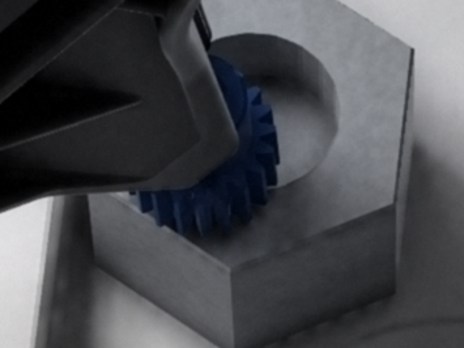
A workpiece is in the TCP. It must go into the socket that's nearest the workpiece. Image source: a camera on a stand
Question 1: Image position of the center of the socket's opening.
(250, 111)

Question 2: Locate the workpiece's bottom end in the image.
(201, 166)

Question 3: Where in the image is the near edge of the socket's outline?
(255, 191)

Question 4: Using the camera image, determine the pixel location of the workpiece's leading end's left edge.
(124, 172)

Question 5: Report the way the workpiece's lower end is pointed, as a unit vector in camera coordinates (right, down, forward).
[0.11, 0.42, 0.90]

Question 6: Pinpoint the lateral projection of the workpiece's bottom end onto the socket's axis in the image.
(250, 105)

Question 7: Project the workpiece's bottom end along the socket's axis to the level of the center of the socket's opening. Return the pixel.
(202, 172)

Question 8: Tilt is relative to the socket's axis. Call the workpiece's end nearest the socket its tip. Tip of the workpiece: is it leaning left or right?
Right.

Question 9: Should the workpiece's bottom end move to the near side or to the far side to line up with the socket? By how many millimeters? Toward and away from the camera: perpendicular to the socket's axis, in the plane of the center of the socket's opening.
Far side, 9.4 mm

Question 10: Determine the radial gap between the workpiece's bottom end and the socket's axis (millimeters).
11.9 mm
